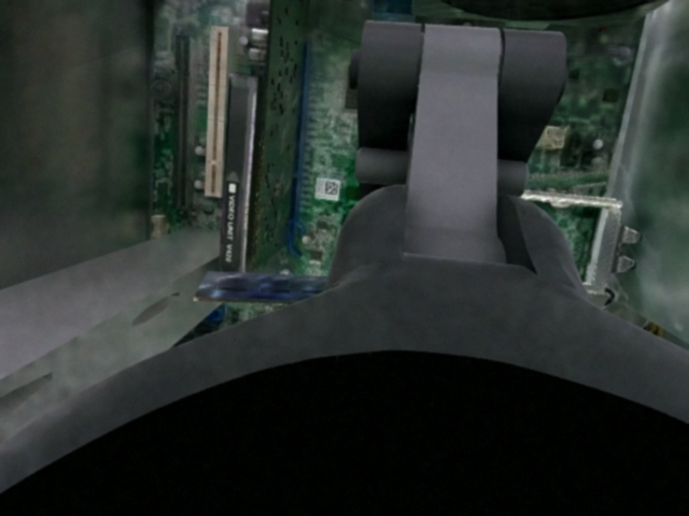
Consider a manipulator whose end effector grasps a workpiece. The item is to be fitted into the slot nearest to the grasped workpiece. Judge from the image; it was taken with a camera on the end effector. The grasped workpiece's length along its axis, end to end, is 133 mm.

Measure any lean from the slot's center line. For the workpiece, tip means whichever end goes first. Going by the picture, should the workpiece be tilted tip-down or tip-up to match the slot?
tip-up

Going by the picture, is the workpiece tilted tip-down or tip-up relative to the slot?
tip-down

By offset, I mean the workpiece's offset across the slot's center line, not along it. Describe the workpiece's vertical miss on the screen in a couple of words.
Too far up

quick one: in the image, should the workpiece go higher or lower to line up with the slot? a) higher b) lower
b

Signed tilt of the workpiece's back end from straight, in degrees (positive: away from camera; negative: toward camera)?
+13.1°

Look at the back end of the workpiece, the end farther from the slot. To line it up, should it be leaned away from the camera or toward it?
Toward it

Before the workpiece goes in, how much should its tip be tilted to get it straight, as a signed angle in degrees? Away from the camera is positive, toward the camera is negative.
+13.1°
